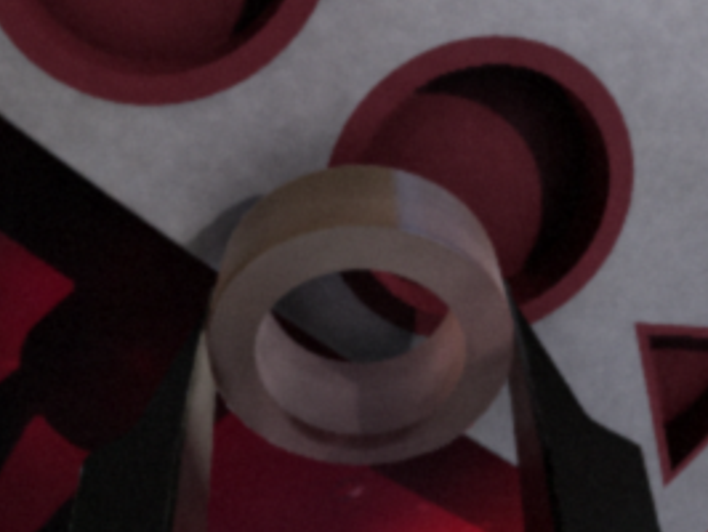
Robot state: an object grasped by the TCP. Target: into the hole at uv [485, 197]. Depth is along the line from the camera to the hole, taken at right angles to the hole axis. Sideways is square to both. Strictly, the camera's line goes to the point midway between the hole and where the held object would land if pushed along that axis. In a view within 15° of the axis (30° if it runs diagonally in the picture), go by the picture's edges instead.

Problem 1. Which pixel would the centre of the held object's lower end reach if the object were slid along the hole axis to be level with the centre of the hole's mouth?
(350, 265)
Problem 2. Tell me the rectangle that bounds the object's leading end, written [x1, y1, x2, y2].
[220, 164, 498, 394]
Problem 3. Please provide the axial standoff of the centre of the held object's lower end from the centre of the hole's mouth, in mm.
8.4
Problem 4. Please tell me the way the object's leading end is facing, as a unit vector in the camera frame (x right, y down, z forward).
[-0.02, -0.44, 0.90]
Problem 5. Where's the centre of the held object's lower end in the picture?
(359, 289)
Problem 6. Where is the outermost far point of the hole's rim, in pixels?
(536, 298)
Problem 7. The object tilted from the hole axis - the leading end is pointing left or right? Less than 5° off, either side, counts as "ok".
right
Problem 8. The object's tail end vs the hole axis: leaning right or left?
left
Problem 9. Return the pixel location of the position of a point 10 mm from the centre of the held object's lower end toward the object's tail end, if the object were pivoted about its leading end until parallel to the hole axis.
(371, 322)
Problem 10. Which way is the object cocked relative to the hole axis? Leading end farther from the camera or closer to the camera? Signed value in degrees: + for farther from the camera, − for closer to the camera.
-1
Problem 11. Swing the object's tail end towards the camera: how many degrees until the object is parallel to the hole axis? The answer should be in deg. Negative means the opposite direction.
+1
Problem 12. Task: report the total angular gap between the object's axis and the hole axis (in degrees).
11
